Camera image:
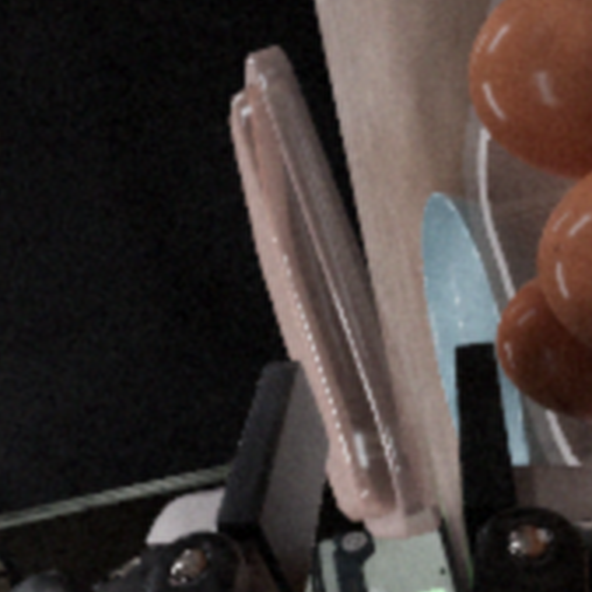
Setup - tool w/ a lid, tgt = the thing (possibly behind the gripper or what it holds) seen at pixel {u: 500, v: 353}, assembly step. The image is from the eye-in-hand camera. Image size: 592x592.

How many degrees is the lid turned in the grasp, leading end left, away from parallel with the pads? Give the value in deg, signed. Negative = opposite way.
-68.3
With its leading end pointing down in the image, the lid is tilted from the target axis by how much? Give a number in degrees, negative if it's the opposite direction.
-4.3
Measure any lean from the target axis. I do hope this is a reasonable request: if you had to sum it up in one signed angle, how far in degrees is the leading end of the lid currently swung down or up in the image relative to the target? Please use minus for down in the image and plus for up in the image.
+4.3°
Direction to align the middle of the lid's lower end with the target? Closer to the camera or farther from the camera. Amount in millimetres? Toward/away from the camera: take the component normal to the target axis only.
Unclear from this view: probably between 13.0 mm closer and 1.0 mm farther. A closer look or another angle would help.
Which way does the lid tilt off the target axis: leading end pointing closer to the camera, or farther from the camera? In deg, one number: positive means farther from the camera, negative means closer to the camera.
7.6
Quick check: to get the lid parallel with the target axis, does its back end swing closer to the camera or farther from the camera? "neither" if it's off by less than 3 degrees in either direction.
Farther
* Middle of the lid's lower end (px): (340, 326)
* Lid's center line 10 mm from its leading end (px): (301, 337)
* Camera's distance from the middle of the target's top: 14.4 cm
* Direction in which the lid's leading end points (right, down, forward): [0.95, -0.29, 0.11]
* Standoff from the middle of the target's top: 35.2 mm
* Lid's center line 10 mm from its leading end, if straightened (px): (300, 335)
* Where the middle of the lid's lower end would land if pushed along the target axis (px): (479, 294)
